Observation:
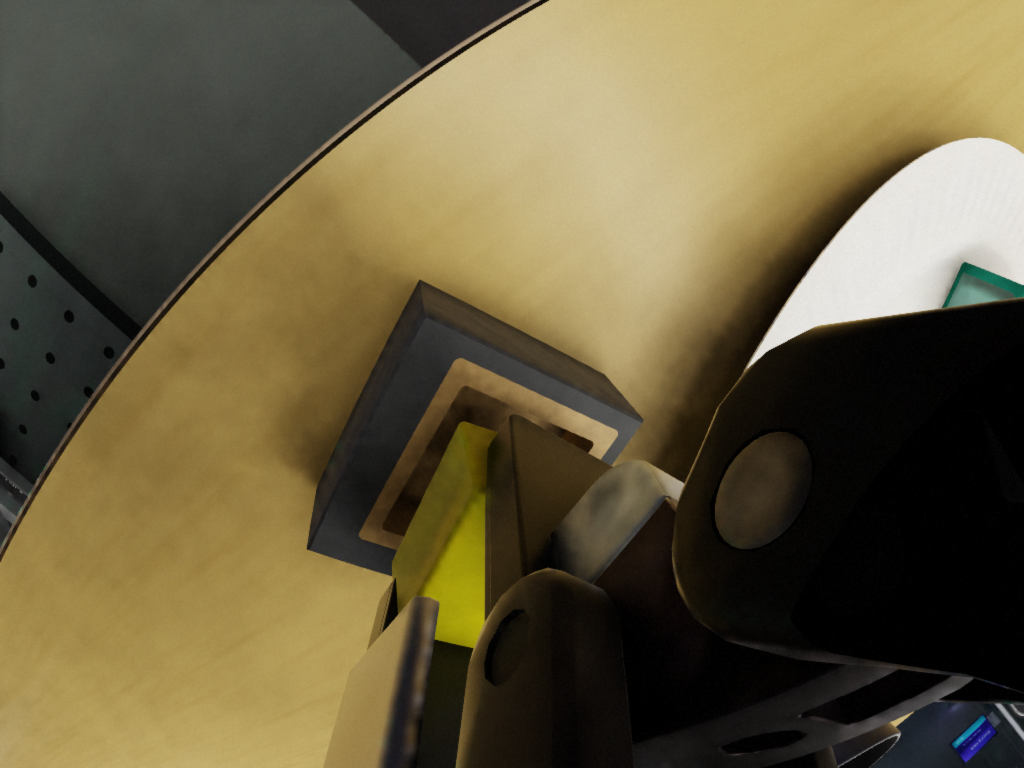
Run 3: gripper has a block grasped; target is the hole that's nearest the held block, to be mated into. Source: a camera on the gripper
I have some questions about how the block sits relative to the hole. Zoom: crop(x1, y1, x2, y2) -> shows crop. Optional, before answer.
crop(250, 300, 660, 710)
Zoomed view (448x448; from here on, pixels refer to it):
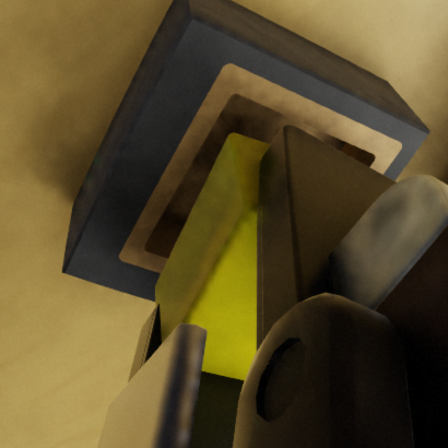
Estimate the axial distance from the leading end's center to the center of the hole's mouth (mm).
5 mm
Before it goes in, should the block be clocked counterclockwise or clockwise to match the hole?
clockwise
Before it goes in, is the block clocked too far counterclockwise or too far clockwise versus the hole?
counterclockwise
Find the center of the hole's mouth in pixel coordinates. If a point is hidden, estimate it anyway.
(258, 205)
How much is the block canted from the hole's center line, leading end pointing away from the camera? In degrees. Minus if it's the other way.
-0.2
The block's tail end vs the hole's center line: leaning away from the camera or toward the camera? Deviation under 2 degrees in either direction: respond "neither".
neither
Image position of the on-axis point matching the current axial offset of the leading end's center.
(263, 226)
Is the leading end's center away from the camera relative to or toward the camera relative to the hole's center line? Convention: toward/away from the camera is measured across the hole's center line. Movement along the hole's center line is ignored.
Away
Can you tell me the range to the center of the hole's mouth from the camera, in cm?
9.1 cm
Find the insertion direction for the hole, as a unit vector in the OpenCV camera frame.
[-0.21, -0.43, 0.88]
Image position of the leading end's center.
(265, 236)
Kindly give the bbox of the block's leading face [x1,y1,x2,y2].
[153, 128, 384, 315]
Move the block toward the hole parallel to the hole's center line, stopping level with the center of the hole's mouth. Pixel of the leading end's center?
(259, 214)
